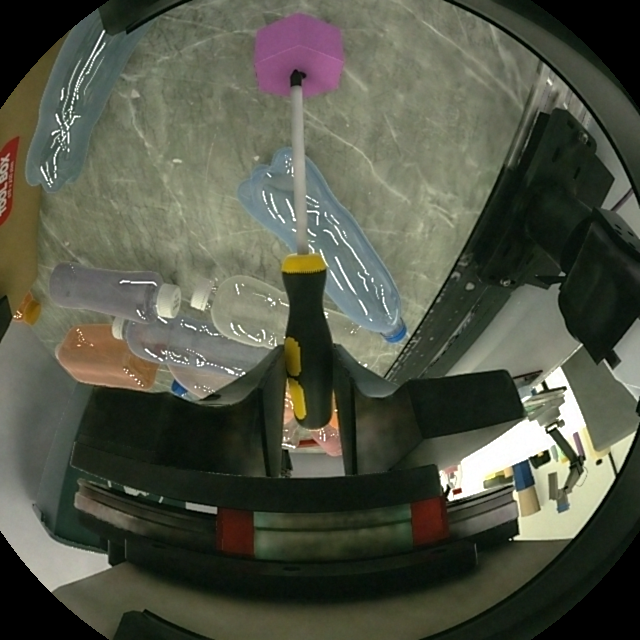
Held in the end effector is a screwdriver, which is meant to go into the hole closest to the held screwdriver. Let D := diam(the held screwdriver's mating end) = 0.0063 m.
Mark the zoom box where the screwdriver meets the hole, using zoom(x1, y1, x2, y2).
zoom(240, 20, 340, 120)
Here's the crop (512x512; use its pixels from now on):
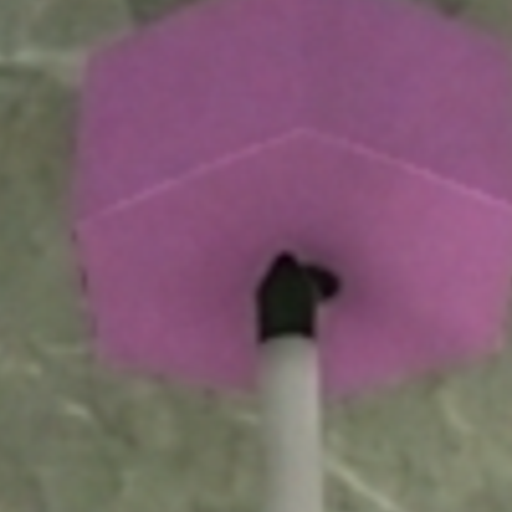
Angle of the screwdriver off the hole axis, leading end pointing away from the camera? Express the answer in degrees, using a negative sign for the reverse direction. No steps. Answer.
-8
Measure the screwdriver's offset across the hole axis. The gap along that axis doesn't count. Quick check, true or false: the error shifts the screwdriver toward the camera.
True
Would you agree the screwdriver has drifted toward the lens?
Yes
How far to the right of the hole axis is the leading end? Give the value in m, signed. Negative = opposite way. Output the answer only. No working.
-0.0016
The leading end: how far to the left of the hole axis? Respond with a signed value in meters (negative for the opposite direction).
0.0016
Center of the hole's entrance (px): (301, 286)
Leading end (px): (284, 256)
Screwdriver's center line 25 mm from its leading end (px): (290, 460)
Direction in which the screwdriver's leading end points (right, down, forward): [-0.04, -0.93, -0.37]
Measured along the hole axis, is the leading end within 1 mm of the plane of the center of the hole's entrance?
Yes
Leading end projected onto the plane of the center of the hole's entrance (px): (284, 252)
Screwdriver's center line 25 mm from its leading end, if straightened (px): (287, 443)
